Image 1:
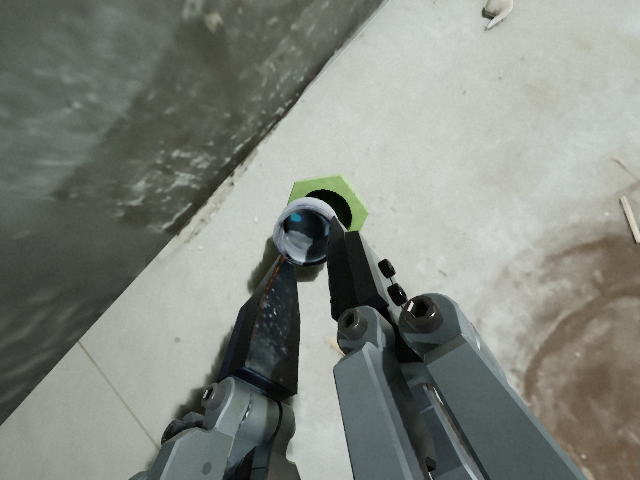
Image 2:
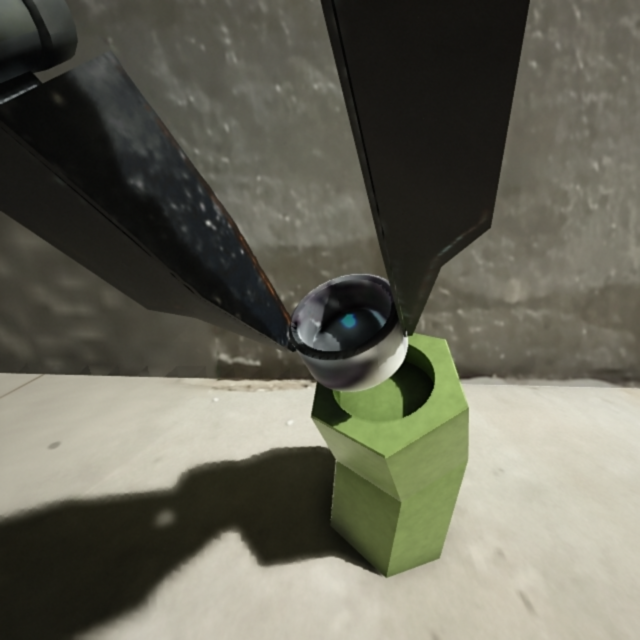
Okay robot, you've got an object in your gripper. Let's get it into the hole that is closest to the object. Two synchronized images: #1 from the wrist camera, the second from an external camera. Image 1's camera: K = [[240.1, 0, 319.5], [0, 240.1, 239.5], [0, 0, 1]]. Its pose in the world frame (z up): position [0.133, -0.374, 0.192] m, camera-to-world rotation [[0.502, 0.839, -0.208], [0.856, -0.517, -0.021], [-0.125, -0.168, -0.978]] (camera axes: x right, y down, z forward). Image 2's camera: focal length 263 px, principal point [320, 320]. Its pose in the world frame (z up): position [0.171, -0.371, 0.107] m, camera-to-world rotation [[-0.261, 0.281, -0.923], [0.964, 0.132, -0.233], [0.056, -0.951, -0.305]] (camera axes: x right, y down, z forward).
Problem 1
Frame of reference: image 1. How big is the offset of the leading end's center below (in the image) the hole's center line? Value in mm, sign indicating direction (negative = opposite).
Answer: +1
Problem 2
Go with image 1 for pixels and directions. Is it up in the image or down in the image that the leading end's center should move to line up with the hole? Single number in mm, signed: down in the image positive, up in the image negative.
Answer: -1
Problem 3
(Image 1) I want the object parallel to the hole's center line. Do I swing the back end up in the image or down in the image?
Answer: Up
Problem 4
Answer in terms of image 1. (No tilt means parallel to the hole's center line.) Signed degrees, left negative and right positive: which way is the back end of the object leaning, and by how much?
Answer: +4.2°
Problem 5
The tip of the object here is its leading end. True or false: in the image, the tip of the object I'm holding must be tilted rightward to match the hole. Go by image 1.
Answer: True
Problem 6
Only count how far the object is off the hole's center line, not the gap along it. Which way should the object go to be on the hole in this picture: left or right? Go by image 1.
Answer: right
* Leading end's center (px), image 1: [309, 225]
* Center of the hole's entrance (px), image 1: [323, 218]
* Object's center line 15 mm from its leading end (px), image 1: [305, 238]
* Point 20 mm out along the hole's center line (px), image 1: [317, 228]
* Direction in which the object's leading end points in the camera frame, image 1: [0.07, -0.43, 0.90]
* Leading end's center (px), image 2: [355, 347]
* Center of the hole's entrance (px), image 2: [380, 375]
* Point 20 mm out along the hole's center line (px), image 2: [366, 326]
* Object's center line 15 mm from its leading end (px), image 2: [340, 312]
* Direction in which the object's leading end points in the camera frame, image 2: [0.34, 0.67, 0.66]
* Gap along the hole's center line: 11 mm
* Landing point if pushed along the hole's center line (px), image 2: [363, 371]
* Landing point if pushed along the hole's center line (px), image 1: [312, 220]
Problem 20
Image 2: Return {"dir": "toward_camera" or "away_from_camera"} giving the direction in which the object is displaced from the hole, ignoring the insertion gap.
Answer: {"dir": "away_from_camera"}
